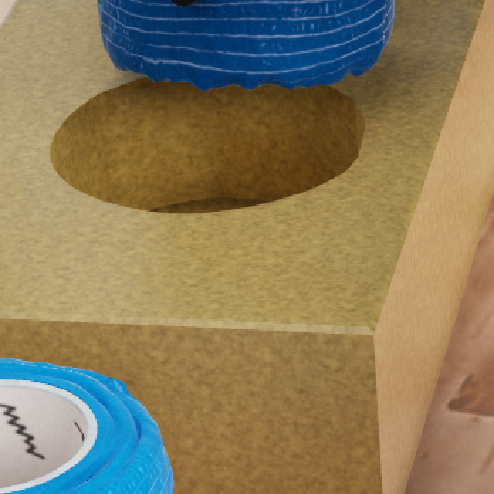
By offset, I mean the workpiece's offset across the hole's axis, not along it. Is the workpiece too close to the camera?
No.
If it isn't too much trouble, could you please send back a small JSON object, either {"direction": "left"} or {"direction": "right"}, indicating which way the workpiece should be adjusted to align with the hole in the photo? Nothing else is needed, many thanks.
{"direction": "left"}
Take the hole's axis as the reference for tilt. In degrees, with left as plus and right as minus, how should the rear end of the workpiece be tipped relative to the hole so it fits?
+1.9°
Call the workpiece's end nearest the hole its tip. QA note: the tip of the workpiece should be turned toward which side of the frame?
Right
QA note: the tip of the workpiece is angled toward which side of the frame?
Left
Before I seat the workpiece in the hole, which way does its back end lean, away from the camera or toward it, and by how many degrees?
Away from the camera, by 4.2 degrees.
